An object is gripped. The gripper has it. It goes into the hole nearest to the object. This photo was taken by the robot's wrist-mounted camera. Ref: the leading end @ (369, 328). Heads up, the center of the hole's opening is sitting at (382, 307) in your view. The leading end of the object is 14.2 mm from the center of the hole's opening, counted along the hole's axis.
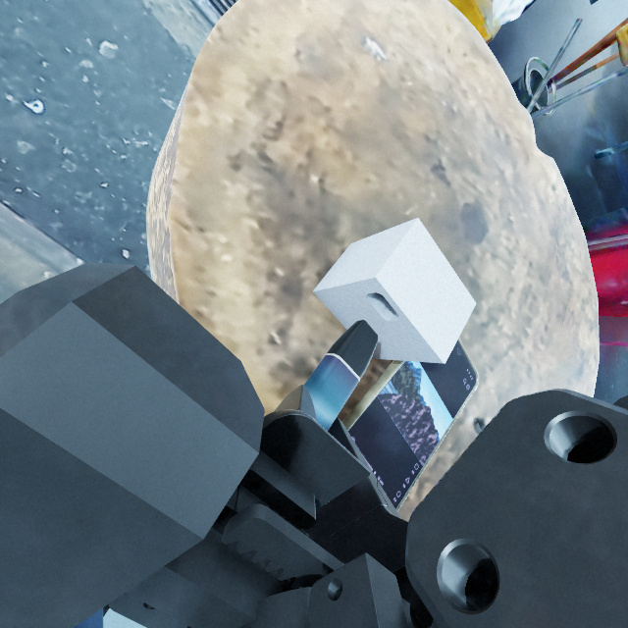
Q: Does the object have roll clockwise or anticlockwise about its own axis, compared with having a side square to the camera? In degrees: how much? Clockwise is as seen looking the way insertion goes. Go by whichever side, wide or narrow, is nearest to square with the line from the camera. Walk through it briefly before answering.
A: Across its leading end, its midline runs from (360, 318) to (377, 337)
Square to the camera, that would run from (357, 320) to (381, 336)
So it's rolled about 31° clockwise
Answer: 31 deg clockwise
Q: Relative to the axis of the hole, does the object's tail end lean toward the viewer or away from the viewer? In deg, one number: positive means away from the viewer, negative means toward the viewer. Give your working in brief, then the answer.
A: If it were straight, the object would be seen about 63° from end-on
It's seen about 62° from end-on
Its tail end leans 63 - 62 = 1° toward the viewer, so its leading end points away from the viewer
Answer: -1
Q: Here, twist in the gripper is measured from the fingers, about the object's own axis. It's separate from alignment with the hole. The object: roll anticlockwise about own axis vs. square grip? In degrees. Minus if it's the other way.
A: -1
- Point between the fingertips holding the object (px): (309, 407)
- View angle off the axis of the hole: 59 deg
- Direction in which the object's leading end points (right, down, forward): [0.56, -0.71, 0.42]
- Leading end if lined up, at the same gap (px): (370, 326)
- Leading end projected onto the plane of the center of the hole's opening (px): (381, 309)
